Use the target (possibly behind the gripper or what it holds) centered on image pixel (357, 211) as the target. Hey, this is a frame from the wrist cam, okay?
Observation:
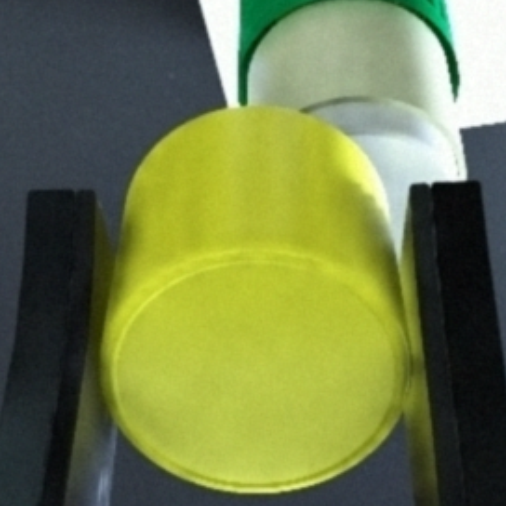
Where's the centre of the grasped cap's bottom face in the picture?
[256, 224]
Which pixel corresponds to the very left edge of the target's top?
[253, 215]
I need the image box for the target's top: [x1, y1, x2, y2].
[253, 129, 461, 284]
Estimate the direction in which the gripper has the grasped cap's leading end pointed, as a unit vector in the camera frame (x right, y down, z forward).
[0.01, -0.53, 0.85]
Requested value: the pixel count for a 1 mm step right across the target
8.4
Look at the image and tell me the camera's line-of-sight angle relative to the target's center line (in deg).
42 degrees
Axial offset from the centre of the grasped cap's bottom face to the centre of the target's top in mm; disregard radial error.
5.8 mm
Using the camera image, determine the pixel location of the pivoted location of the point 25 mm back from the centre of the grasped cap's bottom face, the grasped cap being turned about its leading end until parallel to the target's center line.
[254, 393]
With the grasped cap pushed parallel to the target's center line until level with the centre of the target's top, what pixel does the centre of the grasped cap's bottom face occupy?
[256, 191]
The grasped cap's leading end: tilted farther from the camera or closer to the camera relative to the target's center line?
farther
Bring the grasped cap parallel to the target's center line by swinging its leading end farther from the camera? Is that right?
no
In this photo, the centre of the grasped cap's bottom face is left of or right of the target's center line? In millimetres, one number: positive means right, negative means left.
-11.9
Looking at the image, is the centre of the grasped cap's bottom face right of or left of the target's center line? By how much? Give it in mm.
left, 11.9 mm
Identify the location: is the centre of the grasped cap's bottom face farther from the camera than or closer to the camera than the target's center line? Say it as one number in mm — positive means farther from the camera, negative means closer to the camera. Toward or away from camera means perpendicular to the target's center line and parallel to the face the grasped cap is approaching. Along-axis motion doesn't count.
-3.8
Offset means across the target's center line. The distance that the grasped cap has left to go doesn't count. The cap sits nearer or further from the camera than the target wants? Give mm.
Nearer, 3.8 mm.
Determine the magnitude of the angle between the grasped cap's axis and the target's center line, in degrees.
12 degrees
